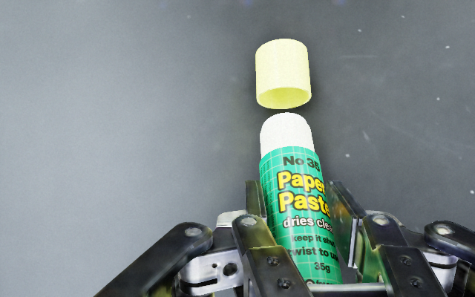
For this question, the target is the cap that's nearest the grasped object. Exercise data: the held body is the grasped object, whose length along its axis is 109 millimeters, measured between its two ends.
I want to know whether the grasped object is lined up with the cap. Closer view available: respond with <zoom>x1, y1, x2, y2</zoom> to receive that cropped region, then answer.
<zoom>140, 0, 410, 270</zoom>
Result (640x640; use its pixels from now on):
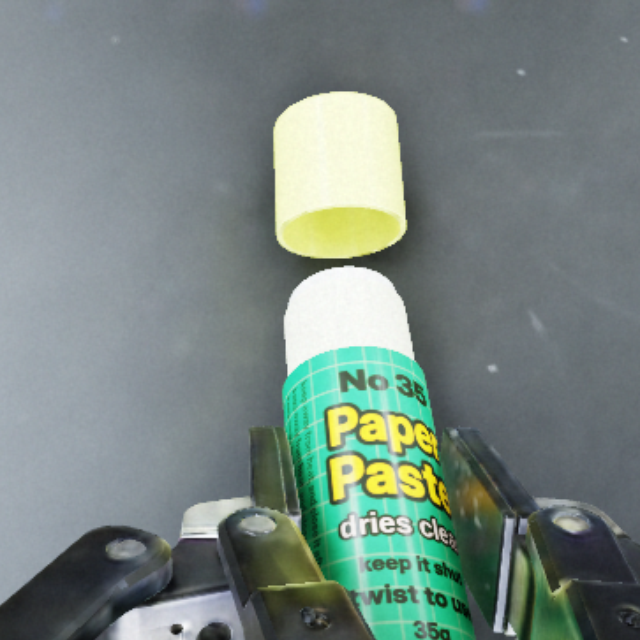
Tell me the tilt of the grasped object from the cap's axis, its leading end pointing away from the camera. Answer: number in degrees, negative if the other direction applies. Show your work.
If it were straight, the grasped object would be seen about 70° from end-on
It's seen about 49° from end-on
Its rear end leans 70 - 49 = 21° nearer to the camera, so its leading end points further from the camera
So: 21
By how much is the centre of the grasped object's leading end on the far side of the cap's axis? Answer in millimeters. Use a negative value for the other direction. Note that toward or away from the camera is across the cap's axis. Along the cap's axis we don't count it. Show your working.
Leading end at (342, 302), cap at (340, 233)
Gap along the axis ≈ 18.2 mm
Pushed straight in, it lands at (338, 230)
Its miss has a component of 3.5 px nearer to the camera
Scale that way ≈ 1.79 px/mm
Offset = 3.5 / 1.79 = 2.0 mm
So: -2.0
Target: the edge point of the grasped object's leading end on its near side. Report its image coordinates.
(338, 265)
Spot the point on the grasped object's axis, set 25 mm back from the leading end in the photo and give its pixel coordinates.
(353, 391)
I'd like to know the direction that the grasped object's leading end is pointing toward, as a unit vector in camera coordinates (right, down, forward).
[-0.01, -0.78, 0.62]
